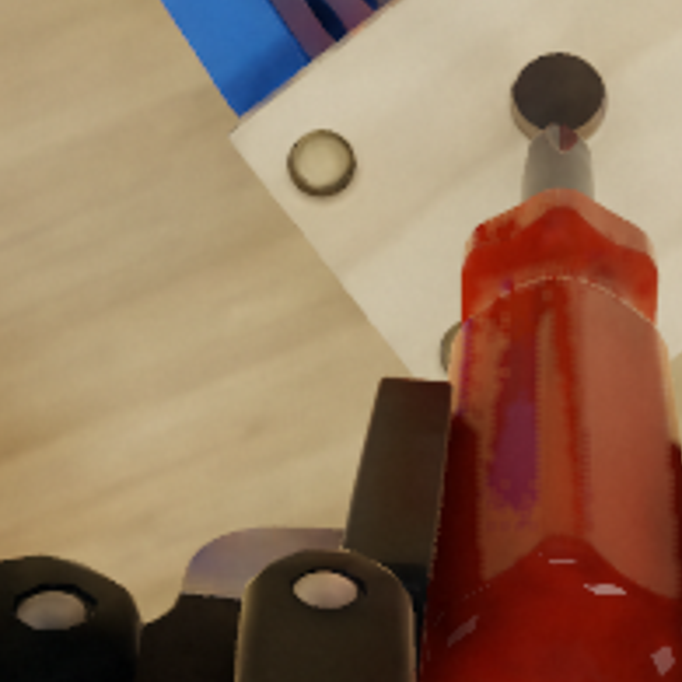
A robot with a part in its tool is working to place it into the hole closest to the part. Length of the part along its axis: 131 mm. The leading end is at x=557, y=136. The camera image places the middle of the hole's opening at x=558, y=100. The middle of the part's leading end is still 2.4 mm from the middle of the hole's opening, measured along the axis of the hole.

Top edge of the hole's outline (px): x=558, y=53
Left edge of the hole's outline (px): x=510, y=100
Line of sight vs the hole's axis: 14°
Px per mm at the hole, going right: 6.5
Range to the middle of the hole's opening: 27.7 cm
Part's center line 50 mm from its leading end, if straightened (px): x=560, y=242
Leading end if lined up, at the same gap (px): x=558, y=104
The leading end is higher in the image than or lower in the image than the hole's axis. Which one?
Lower
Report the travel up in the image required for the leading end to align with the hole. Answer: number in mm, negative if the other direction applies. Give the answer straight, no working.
4.8
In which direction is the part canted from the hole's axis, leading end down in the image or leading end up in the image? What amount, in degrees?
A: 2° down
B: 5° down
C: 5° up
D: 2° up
C
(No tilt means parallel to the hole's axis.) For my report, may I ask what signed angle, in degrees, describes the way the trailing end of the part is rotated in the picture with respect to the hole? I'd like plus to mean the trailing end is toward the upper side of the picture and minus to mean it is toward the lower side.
-5°
